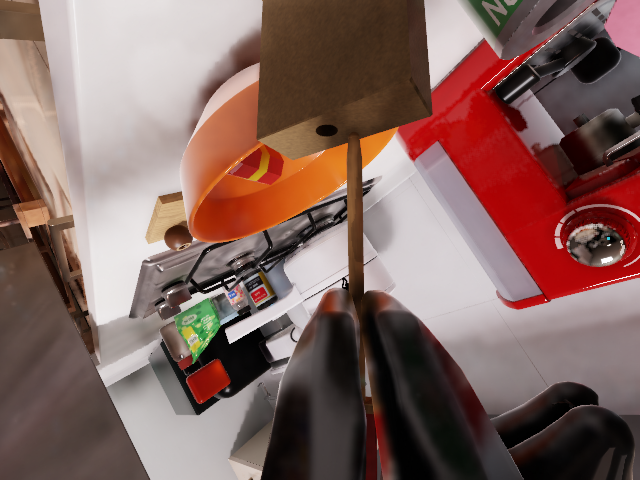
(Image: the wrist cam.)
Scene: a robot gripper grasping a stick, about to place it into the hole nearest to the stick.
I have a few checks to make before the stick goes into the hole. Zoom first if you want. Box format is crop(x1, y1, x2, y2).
crop(300, 70, 430, 200)
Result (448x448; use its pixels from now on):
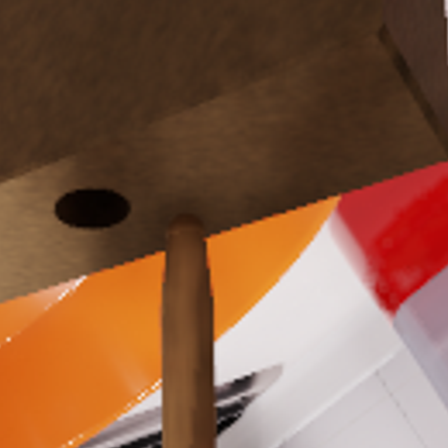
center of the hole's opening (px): (92, 209)
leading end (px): (185, 213)
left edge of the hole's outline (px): (53, 210)
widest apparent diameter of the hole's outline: 77 px
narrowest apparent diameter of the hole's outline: 41 px
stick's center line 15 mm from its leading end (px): (188, 379)
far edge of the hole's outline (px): (93, 229)
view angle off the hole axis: 60 degrees
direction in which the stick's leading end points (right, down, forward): [-0.02, -1.00, -0.08]
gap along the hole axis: 1.1 mm
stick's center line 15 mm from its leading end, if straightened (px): (188, 367)
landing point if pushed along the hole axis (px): (185, 202)

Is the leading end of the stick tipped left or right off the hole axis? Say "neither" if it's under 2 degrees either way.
neither

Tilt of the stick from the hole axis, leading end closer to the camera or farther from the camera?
closer

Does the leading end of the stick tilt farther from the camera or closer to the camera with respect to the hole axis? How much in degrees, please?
16 degrees closer
